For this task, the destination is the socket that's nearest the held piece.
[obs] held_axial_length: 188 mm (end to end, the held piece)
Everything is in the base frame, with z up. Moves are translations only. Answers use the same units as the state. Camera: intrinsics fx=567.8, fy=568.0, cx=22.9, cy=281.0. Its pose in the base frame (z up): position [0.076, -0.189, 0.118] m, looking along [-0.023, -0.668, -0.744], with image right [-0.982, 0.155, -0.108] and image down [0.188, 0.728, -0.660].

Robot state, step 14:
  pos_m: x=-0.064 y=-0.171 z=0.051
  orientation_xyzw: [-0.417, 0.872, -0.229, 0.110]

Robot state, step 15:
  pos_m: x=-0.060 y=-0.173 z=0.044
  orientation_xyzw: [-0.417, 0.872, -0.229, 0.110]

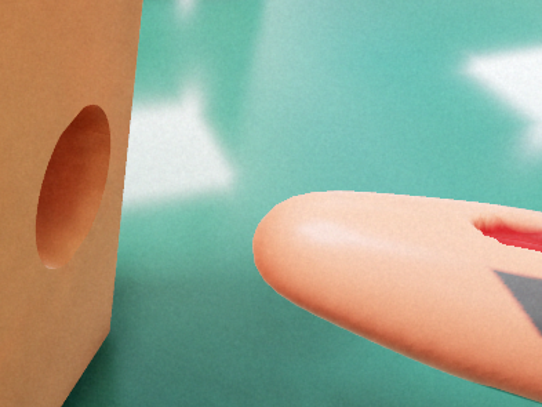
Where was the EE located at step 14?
x=-0.064 y=-0.171 z=0.051

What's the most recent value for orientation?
[-0.417, 0.872, -0.229, 0.110]

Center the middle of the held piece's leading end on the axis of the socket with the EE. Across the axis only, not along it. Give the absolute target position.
x=-0.055 y=-0.167 z=0.050

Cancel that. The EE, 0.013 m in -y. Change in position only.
x=0.000 y=-0.013 z=0.000
